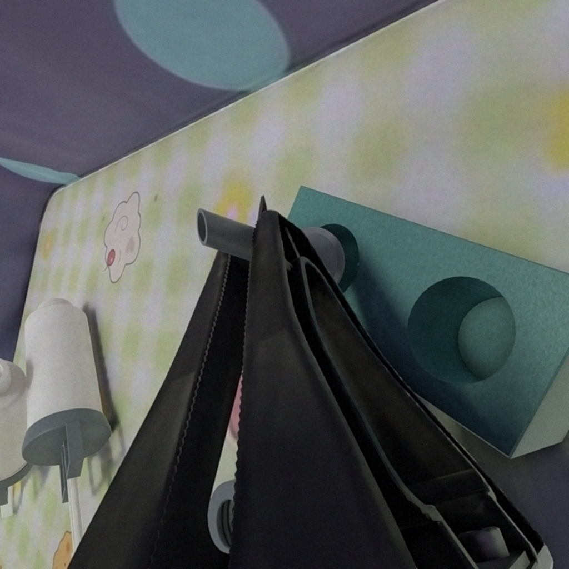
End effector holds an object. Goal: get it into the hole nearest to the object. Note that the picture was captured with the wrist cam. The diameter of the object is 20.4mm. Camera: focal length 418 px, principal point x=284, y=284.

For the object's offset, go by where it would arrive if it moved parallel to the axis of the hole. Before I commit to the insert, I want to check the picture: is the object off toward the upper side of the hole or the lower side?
It's off toward the lower side in the picture.
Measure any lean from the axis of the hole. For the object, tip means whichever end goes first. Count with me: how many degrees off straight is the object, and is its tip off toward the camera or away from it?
17 degrees, away from the camera.
